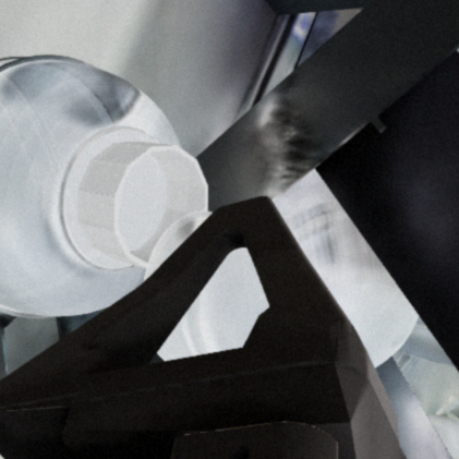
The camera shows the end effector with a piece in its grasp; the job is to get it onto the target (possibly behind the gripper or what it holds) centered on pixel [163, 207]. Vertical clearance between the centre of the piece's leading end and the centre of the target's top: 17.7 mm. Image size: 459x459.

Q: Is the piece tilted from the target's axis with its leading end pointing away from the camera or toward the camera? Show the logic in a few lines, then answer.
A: Leading end at [199, 289]
20 mm back along its center line: [258, 300]
If it were straight, that would be at [254, 306]
The difference has a component of 2.7 px away from the camera
At about 2.58 px/mm, that's 2.7 / 2.58 = 1.0 mm
Its back end leans asin(1.0 / 20) = 3° that way, so its leading end points toward the camera
=> toward
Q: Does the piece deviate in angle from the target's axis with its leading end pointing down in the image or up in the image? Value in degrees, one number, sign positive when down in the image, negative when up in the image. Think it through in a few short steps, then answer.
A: Leading end at [199, 289]
20 mm back along its center line: [258, 300]
If it were straight, that would be at [254, 306]
The difference has a component of 6.5 px up in the image
At about 4.04 px/mm, that's 6.5 / 4.04 = 1.6 mm
Its back end leans asin(1.6 / 20) = 5° that way, so its leading end points down in the image
=> 5
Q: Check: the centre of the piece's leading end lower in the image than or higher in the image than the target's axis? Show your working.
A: Leading end at [199, 289], target at [163, 207]
Gap along the axis ≈ 17.7 mm
Pushed straight on, it lands at [157, 276]
Its miss has a component of 68.2 px down in the image
Scale that way ≈ 3.49 px/mm
Offset = 68.2 / 3.49 = 19.5 mm
=> lower
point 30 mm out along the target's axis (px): [239, 222]
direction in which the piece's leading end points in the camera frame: [-0.71, -0.03, 0.70]
